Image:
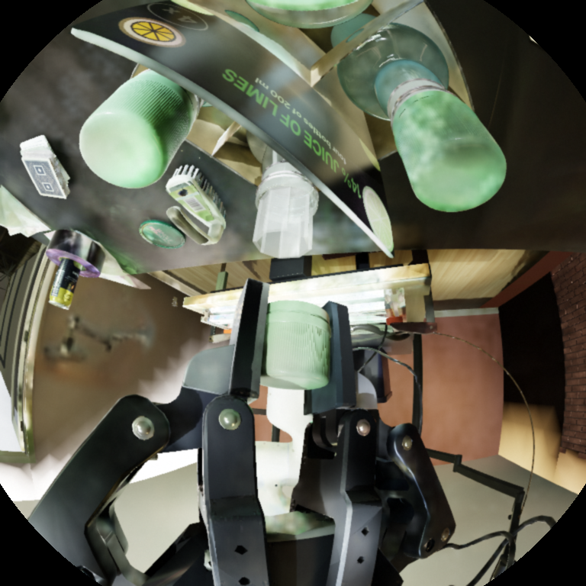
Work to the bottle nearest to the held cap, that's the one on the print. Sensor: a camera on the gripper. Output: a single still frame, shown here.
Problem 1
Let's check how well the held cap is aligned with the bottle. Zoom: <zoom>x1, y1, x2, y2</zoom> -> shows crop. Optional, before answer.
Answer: <zoom>130, 190, 380, 440</zoom>
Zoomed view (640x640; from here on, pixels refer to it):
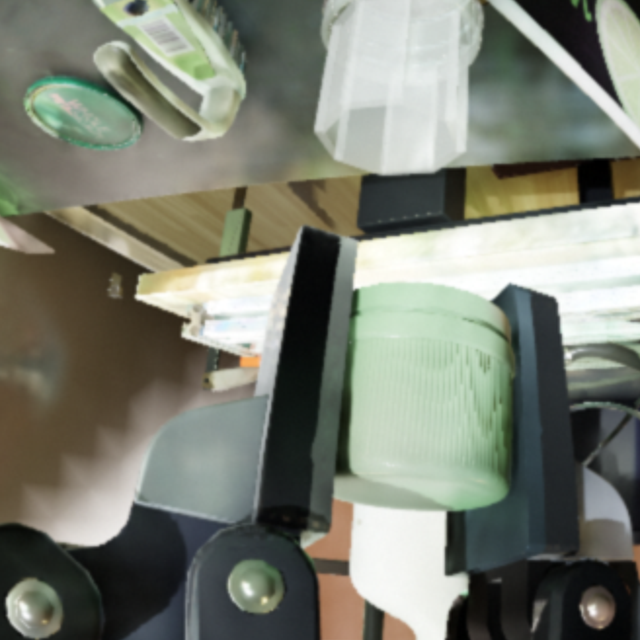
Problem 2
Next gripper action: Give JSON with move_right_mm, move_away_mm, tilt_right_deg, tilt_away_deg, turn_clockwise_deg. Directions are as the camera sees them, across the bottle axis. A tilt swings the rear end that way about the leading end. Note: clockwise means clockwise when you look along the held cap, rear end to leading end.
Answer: {"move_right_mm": -5.5, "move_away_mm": -9.1, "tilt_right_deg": 1, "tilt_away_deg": 13, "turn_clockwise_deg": 0}
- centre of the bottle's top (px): (390, 140)
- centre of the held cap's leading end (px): (417, 327)
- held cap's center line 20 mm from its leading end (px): (407, 473)
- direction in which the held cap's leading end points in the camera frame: [0.06, -0.84, 0.54]
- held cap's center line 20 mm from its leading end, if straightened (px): (408, 477)
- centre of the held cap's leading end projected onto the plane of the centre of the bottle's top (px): (427, 175)
